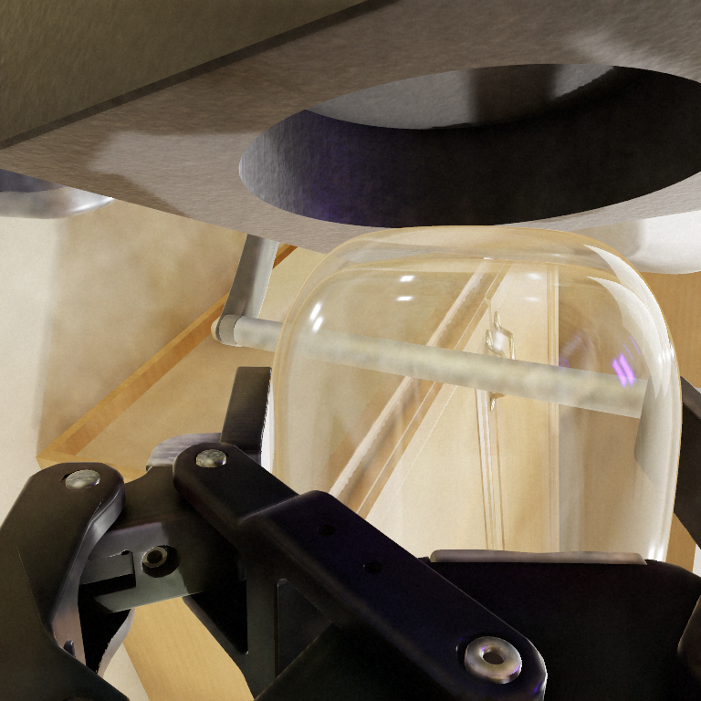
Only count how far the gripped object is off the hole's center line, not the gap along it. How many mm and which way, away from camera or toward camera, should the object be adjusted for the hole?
23 mm toward the camera.
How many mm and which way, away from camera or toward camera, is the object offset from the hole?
23 mm away from the camera.
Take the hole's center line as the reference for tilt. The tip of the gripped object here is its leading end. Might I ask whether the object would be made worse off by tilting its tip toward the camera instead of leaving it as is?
Yes
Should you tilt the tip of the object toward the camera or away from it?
away
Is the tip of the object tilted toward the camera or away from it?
toward
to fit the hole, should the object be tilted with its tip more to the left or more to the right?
left
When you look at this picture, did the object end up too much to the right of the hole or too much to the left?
left
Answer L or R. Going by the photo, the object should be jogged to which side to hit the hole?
R
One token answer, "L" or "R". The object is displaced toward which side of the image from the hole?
L
